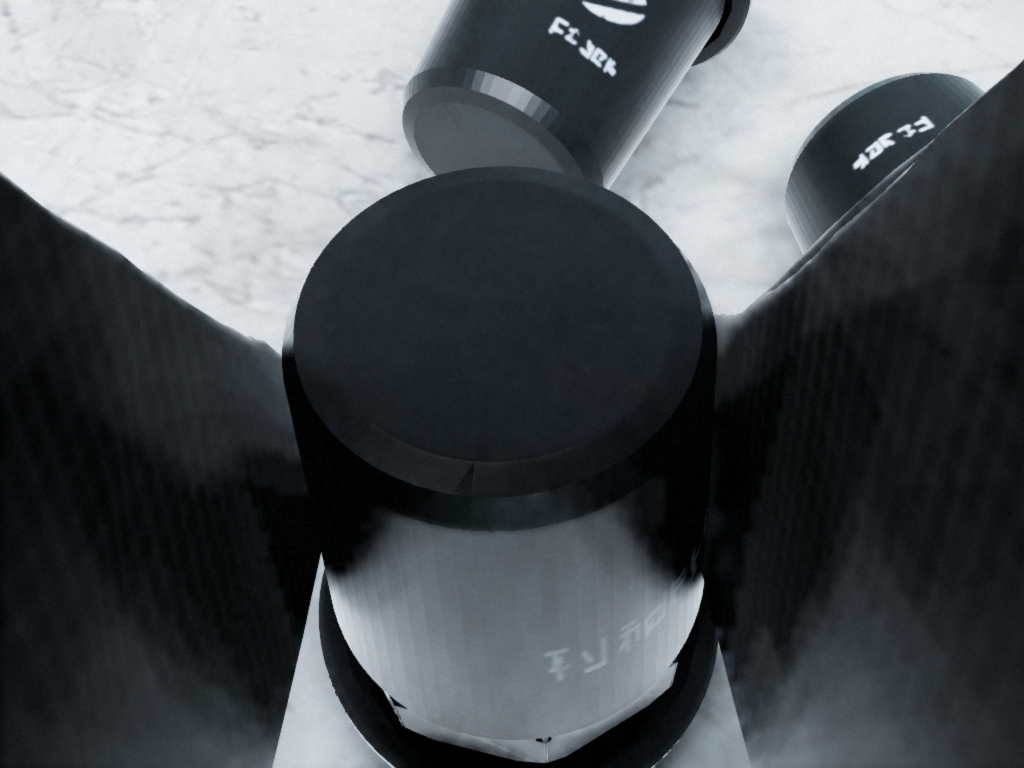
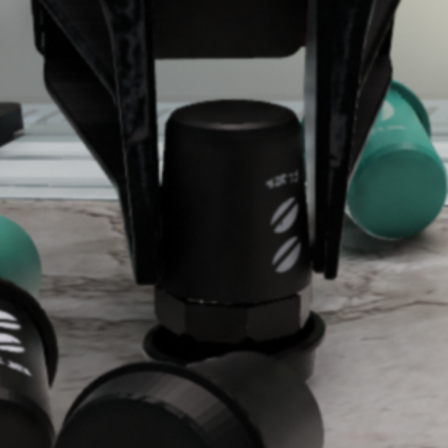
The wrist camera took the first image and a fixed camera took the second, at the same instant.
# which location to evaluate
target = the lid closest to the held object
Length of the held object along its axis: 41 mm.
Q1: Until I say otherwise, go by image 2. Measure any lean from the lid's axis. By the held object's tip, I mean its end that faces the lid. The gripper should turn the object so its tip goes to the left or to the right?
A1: So the tip goes to the right.
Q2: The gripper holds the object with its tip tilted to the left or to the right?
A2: The tip is tilted to the left.
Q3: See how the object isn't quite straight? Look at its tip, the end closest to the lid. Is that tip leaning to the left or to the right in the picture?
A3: Left
